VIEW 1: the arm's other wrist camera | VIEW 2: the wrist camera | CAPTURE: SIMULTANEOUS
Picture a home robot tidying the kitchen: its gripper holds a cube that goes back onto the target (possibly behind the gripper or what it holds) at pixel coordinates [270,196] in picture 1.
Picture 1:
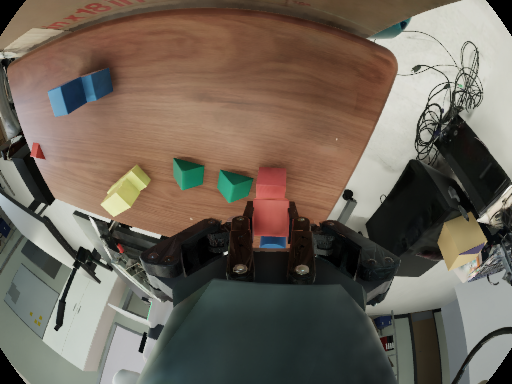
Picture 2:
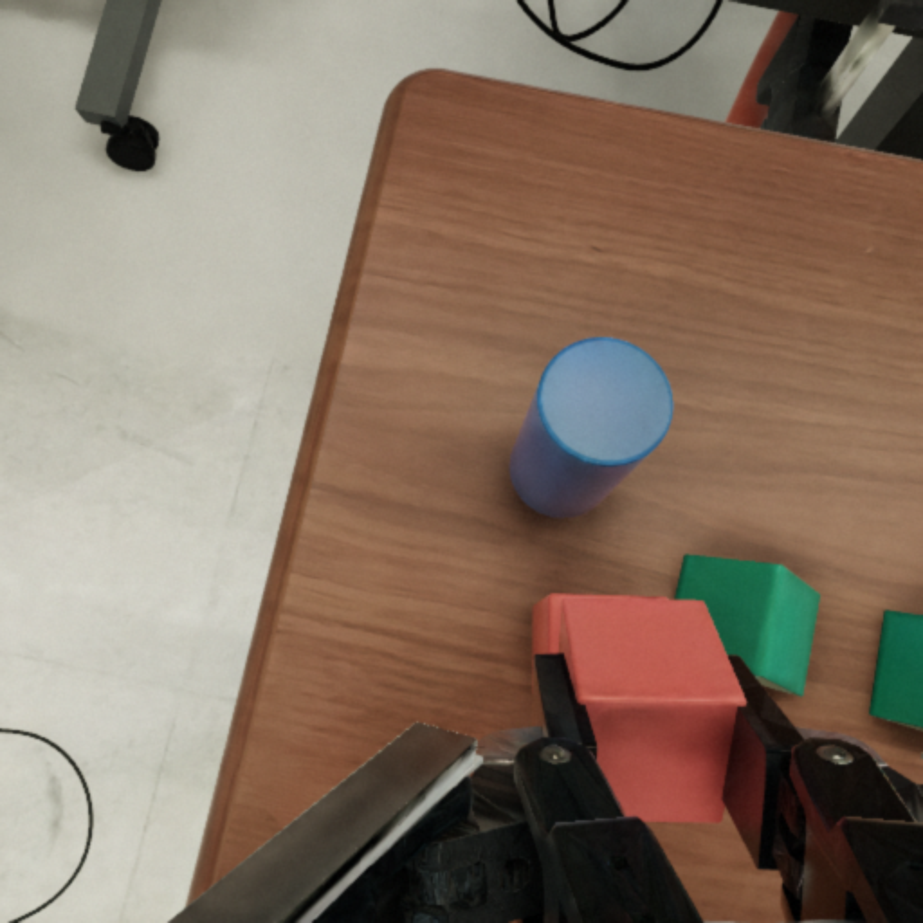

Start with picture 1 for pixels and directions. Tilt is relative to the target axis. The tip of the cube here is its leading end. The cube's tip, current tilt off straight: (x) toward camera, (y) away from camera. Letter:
y

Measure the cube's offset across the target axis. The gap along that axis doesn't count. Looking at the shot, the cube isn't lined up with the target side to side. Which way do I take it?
Left

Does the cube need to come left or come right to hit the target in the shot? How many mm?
Left, 1.9 mm

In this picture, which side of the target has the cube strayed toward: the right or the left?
It has strayed toward the right.
